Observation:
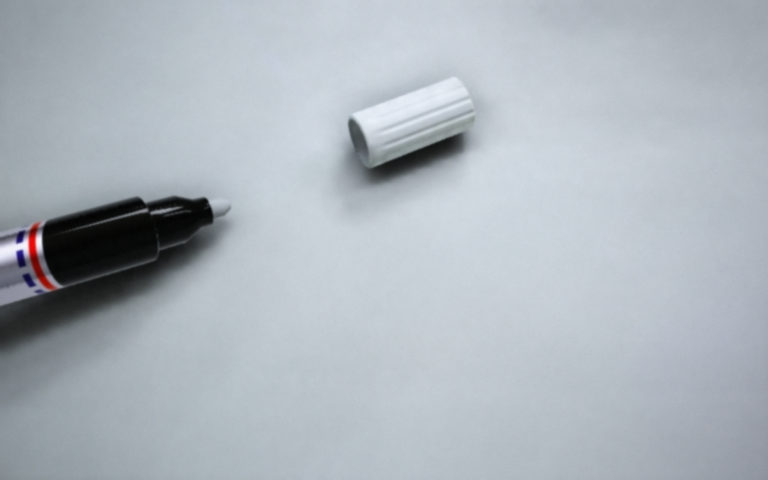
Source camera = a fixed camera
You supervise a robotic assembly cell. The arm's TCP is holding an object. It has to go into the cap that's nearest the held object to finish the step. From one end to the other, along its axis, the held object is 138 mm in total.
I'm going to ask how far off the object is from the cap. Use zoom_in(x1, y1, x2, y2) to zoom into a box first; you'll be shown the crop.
zoom_in(70, 0, 470, 400)
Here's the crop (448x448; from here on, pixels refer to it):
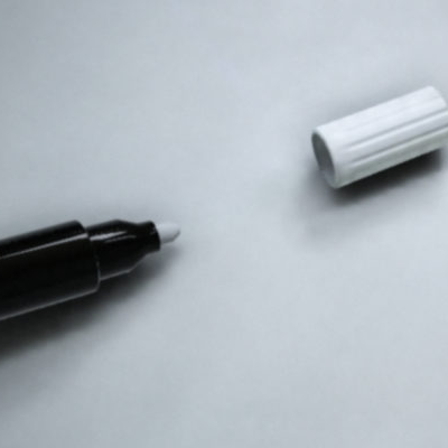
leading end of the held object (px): (180, 228)
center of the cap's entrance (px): (323, 158)
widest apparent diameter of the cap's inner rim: 55 px
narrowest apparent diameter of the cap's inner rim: 14 px
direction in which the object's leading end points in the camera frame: [0.87, -0.27, 0.41]
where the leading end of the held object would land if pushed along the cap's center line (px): (328, 172)
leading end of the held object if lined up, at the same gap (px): (175, 215)
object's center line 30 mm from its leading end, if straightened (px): (42, 281)
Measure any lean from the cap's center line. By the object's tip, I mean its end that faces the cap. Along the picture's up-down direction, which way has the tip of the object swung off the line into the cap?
Downward
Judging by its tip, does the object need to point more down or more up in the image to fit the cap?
up
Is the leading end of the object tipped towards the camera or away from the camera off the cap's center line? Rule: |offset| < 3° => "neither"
away
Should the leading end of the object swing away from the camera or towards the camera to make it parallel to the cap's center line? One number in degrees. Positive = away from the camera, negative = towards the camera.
-10
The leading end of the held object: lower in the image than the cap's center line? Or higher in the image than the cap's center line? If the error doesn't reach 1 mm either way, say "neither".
lower
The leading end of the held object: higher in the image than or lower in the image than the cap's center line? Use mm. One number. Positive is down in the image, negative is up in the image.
3
